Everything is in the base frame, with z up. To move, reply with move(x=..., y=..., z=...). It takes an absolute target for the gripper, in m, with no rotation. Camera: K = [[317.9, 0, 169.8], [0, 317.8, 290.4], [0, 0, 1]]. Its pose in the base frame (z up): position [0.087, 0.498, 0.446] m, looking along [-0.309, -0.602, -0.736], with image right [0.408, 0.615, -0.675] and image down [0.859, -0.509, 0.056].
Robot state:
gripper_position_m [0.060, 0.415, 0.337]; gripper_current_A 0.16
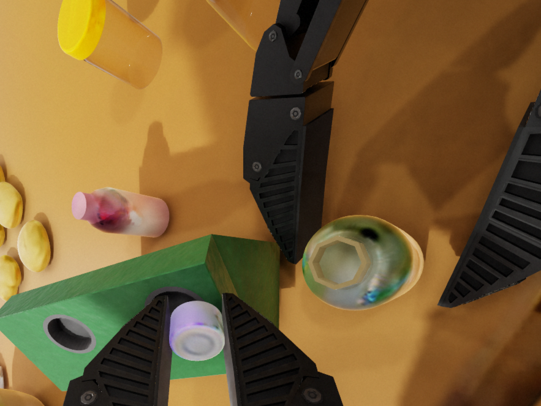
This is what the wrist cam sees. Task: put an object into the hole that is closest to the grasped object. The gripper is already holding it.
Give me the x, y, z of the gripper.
[0.060, 0.415, 0.337]
